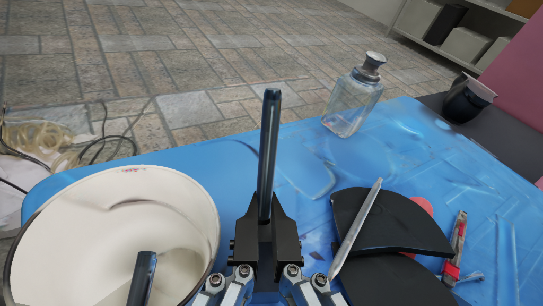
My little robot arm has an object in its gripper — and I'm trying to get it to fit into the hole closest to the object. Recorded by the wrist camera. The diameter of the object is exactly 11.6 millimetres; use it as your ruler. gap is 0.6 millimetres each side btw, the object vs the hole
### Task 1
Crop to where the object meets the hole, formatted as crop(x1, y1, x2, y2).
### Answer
crop(200, 150, 300, 250)
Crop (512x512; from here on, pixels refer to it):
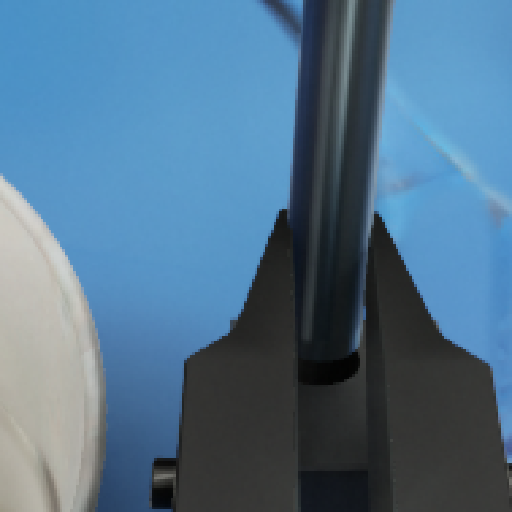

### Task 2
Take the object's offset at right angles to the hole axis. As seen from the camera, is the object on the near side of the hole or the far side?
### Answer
near

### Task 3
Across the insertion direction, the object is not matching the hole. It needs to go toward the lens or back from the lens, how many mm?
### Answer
Back from the lens, 2.1 mm.

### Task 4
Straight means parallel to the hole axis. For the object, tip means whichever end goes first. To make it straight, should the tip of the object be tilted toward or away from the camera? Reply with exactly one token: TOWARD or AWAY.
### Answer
TOWARD

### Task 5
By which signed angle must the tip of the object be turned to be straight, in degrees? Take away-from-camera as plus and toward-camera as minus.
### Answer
-6.4°
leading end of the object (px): (320, 334)
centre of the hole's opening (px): (316, 358)
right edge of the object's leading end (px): (361, 337)
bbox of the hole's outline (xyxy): [272, 334, 360, 385]
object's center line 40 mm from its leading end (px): (341, 86)
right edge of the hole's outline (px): (360, 362)
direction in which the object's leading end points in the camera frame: [-0.08, 0.90, 0.42]
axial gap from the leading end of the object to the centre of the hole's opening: 5.5 mm
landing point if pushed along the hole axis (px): (317, 367)
